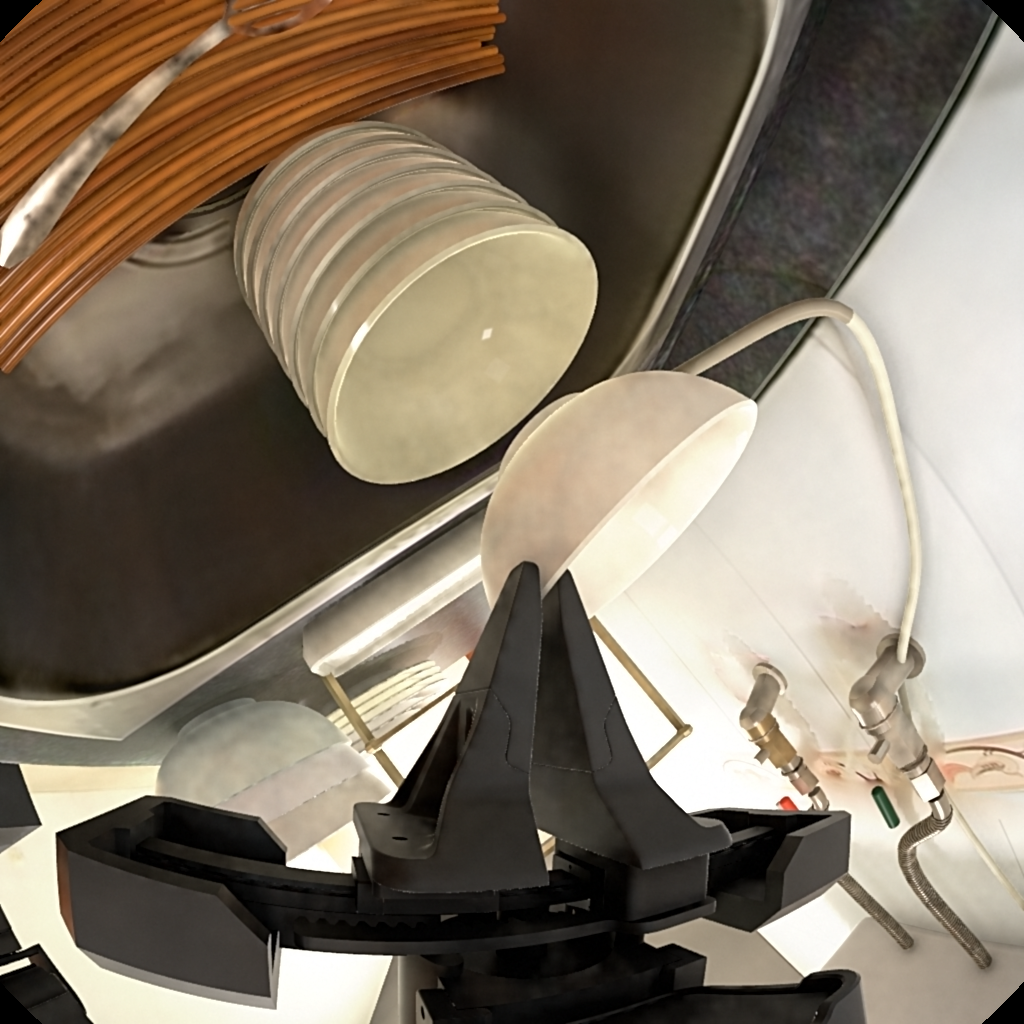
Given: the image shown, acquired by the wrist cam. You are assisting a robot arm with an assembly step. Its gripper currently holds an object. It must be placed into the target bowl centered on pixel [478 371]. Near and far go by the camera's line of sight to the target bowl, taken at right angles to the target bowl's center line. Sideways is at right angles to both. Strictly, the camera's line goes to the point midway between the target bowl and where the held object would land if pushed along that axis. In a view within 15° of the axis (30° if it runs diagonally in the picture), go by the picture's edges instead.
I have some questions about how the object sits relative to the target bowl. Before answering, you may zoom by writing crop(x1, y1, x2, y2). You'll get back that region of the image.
crop(190, 90, 770, 670)
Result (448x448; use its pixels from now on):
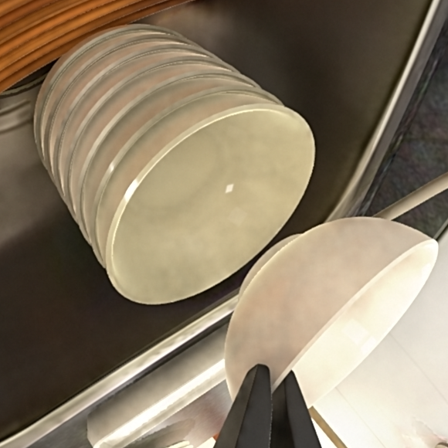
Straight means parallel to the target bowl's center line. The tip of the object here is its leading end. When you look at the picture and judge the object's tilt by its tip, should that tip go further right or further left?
The tip should go further right.
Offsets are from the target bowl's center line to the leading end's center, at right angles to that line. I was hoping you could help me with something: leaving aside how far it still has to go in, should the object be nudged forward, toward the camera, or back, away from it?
forward
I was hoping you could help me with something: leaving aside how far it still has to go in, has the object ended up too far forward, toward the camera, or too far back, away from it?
back
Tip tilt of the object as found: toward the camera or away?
As found, the tip is tilted 6° away from the camera.
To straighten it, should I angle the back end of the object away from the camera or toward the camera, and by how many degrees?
Away from the camera, 6 degrees
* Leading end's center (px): (277, 275)
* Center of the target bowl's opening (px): (222, 217)
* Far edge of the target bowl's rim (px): (256, 252)
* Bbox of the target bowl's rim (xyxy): [113, 110, 310, 300]
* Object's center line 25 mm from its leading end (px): (313, 309)
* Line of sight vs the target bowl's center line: 58 degrees
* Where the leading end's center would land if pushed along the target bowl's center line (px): (239, 234)
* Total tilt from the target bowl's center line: 7 degrees
